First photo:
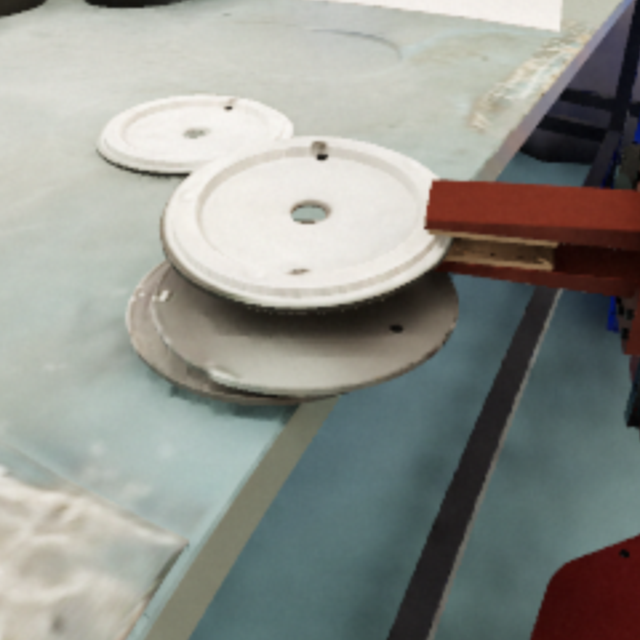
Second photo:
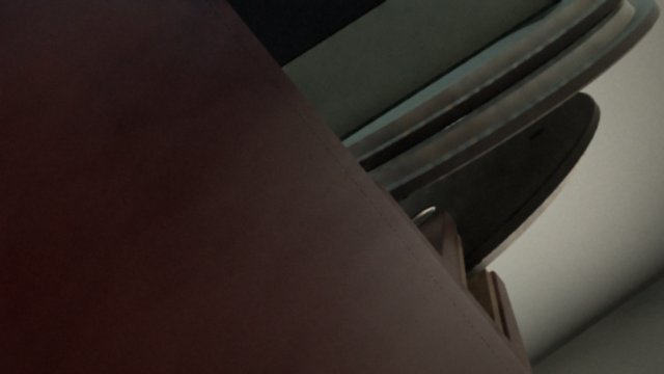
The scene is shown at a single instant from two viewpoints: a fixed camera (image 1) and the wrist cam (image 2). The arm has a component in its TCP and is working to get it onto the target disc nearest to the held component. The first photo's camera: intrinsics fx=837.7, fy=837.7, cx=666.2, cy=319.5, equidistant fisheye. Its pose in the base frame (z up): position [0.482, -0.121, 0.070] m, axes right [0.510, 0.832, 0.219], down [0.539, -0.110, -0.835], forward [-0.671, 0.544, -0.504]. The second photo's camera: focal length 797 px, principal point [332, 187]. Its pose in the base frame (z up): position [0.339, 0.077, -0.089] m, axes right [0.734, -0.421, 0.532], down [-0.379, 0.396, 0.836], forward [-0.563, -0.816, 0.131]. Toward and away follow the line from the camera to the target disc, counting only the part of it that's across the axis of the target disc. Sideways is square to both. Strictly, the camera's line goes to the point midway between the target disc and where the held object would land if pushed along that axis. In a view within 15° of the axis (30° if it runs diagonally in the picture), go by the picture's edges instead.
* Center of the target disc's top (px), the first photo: [305, 290]
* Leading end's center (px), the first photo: [308, 217]
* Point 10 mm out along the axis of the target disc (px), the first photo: [305, 260]
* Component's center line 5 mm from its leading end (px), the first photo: [308, 203]
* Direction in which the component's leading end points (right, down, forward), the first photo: [-0.23, 0.76, 0.60]
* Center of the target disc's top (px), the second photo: [453, 126]
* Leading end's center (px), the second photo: [415, 220]
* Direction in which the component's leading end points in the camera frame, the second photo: [-0.63, -0.77, -0.12]
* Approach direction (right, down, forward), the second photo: [-0.53, -0.84, -0.13]
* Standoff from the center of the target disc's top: 14.9 mm
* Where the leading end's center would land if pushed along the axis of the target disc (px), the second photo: [381, 166]
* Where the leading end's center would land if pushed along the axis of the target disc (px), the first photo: [307, 259]
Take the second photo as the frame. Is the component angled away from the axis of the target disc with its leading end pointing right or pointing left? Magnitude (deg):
7.1° left
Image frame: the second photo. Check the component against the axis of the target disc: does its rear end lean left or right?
Right
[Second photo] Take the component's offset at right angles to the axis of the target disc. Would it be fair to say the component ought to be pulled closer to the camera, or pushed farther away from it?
pulled
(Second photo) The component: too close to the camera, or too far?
Too far
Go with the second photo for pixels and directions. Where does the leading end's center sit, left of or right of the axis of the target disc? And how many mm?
18.2 mm left
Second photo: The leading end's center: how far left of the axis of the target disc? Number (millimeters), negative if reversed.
18.2
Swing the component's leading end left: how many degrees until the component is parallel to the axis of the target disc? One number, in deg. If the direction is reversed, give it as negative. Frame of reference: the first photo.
2.1
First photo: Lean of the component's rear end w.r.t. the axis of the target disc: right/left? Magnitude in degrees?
2.1° left
